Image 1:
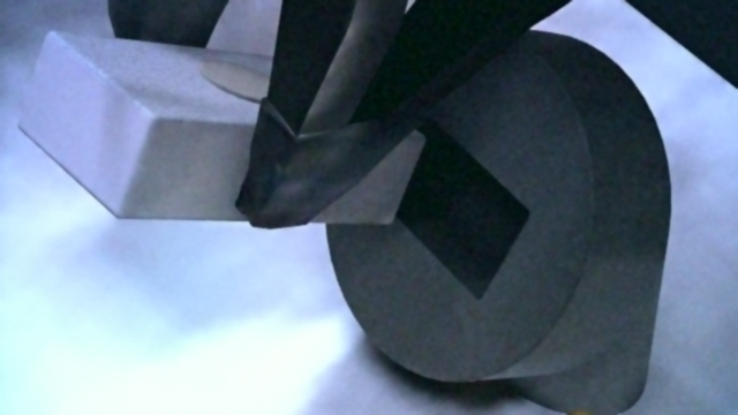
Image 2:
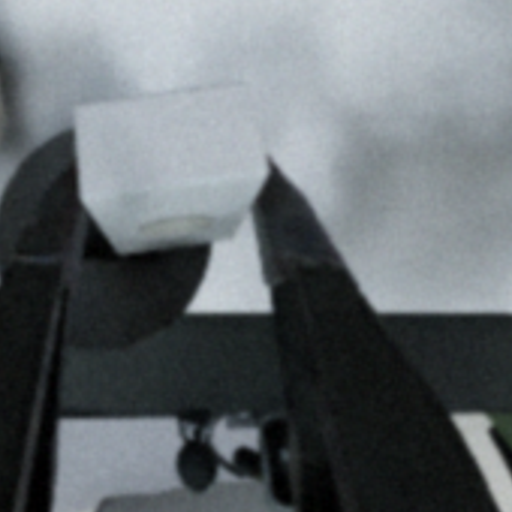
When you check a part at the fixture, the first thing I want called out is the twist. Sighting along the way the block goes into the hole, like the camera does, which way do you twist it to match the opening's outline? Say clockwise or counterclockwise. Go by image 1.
clockwise
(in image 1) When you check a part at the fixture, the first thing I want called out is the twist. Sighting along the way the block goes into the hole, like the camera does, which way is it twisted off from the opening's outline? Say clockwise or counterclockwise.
counterclockwise
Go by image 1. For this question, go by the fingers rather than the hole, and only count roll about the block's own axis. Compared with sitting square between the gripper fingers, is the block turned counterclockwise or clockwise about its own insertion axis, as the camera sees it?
Counterclockwise
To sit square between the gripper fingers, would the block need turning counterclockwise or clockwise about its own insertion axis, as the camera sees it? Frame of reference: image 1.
Clockwise
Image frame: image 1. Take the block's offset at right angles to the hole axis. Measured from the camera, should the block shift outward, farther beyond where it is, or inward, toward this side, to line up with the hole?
Inward
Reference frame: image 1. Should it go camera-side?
Yes.
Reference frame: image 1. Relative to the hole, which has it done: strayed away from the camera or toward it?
away
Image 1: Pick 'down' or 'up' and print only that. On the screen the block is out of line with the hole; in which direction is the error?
up
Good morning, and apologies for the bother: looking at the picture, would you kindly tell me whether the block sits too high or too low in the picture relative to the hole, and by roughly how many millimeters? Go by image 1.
Too high, by 11.3 mm
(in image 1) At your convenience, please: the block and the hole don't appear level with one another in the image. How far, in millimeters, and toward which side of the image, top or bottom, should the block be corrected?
Toward the bottom, 11.3 mm
